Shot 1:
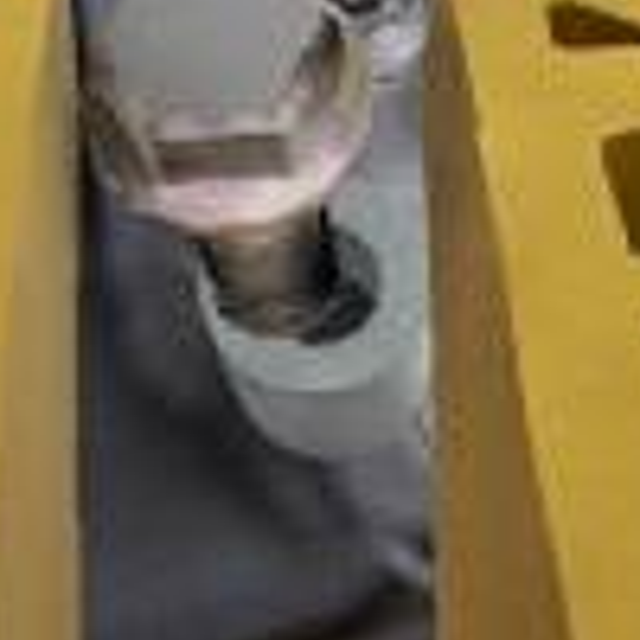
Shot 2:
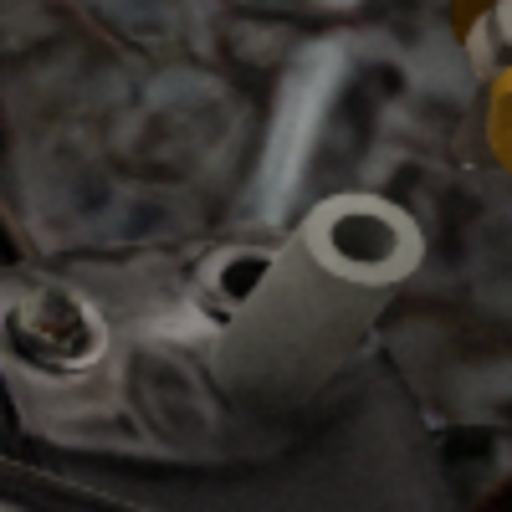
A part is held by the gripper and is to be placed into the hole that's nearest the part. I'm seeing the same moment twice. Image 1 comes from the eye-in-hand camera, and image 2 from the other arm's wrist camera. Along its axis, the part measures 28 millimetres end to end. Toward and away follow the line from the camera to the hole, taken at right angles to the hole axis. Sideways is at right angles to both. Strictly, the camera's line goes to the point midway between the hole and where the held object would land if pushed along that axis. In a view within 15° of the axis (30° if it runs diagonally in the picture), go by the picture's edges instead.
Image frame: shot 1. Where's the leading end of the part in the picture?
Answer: (277, 288)
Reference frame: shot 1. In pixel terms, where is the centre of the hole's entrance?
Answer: (317, 281)
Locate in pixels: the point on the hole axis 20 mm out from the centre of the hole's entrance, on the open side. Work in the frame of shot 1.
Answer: (302, 205)
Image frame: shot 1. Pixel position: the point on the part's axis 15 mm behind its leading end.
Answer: (247, 166)
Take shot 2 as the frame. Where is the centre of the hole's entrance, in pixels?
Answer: (363, 238)
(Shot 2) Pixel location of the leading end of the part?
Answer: (481, 151)
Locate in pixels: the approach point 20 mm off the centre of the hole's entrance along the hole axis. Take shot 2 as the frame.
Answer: (437, 143)
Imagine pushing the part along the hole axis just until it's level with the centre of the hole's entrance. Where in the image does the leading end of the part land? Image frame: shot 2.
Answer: (403, 248)
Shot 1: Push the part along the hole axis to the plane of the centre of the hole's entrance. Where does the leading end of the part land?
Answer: (295, 354)
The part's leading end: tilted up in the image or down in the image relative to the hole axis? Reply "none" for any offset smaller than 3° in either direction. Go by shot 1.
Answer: Down
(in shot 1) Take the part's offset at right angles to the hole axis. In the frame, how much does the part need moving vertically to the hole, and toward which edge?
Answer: 4.9 mm, toward the top edge
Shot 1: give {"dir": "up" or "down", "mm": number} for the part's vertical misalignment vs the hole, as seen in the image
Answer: {"dir": "down", "mm": 4.9}
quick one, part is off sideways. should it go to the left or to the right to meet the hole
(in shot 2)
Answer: to the left
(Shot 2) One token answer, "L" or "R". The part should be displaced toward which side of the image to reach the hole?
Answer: L
